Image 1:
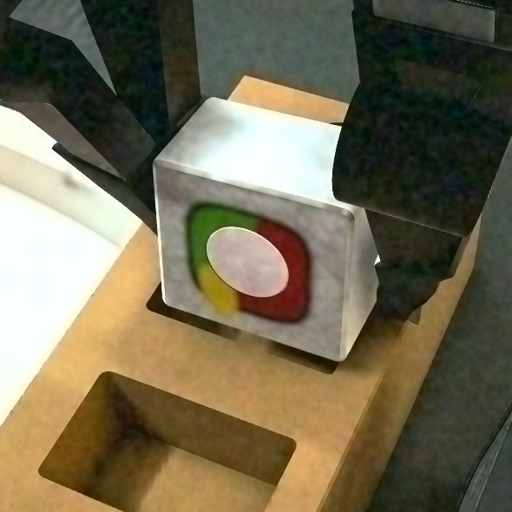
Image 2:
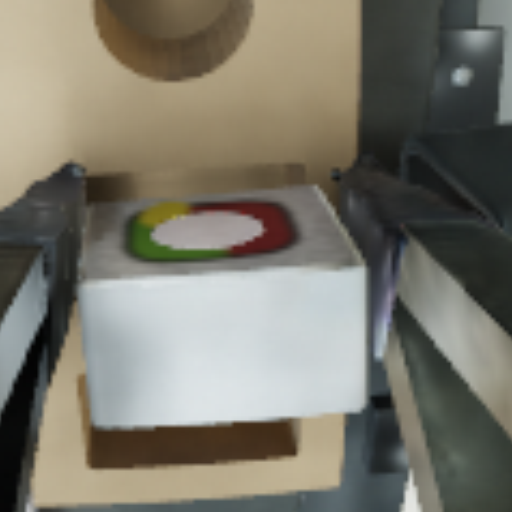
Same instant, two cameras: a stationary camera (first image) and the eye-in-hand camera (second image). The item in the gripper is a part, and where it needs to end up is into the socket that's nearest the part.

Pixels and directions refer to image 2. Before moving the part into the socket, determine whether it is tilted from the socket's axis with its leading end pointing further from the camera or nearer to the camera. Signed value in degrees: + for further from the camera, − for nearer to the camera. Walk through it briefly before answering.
If it were straight, the part would be seen about 30° from end-on
It's seen about 21° from end-on
Its tail end leans 30 - 21 = 9° nearer to the camera, so its leading end points further from the camera
=> +9

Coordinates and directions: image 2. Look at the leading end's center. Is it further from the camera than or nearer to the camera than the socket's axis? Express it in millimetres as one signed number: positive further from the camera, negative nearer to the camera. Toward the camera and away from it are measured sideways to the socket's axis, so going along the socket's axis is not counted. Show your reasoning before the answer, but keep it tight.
Image 2: leading end at (206, 253), socket at (183, 235)
Image 1: leading end at (273, 299), socket at (262, 294)
Let g be the gap along the axis, d the offset away from image 2's camera, and s the offset to the right in image 2
s ≈ 3.4 mm
In image 2 it looks 3.3 mm out along the axis: 0.49 g + 0.87 d - 0.02 s = 3.3
In image 1 it looks -1.2 mm out along the axis: 0.61 g - 0.72 d - 0.35 s = -1.2
Solving: g = 2.7 mm, d = 2.3 mm
=> +2.3

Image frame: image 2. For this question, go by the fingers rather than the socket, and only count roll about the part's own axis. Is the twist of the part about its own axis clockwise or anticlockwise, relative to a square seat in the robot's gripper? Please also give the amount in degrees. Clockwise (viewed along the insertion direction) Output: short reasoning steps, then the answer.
Across its leading end, its midline runs from (91, 261) to (321, 243)
Square in the fingers, that would run from (91, 254) to (321, 250)
So it's rolled about 4° anticlockwise
=> anticlockwise, 4°

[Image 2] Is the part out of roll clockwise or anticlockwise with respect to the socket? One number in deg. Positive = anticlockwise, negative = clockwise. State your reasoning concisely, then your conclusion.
Across its leading end, its midline runs from (91, 261) to (321, 243)
Matched to the socket, that would run from (91, 259) to (321, 245)
So it's rolled about 1° anticlockwise
=> +1

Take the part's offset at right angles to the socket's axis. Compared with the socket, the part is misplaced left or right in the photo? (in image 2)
Right

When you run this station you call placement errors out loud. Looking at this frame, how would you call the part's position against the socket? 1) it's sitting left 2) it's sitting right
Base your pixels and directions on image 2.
2
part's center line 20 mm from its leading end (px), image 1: (273, 220)
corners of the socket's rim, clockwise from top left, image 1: (199, 222), (380, 280), (332, 376), (142, 308)
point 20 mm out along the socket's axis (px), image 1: (254, 228)
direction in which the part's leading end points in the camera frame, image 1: [-0.02, 0.72, 0.69]
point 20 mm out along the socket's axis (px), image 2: (190, 301)
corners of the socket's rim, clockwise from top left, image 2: (54, 176), (306, 161), (304, 288), (67, 303)
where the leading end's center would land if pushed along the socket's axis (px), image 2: (205, 245)
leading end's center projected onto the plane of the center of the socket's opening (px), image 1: (274, 307)
